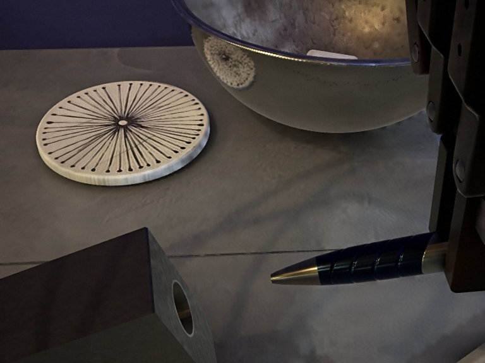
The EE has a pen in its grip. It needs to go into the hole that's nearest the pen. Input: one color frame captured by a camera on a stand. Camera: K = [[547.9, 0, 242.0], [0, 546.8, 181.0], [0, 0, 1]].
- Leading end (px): [271, 278]
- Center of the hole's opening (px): [183, 307]
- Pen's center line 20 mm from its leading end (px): [339, 267]
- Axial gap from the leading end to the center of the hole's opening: 28.3 mm
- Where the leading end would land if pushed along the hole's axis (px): [182, 309]
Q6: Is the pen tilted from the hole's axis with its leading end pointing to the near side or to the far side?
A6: Far side
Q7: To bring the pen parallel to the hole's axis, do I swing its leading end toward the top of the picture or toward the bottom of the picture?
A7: Down
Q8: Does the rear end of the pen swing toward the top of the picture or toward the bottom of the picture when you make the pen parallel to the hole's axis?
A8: Up
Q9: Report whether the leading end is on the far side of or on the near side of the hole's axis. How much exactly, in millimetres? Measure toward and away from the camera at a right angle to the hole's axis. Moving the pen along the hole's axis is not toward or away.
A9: Near side, 1.6 mm
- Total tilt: 10°
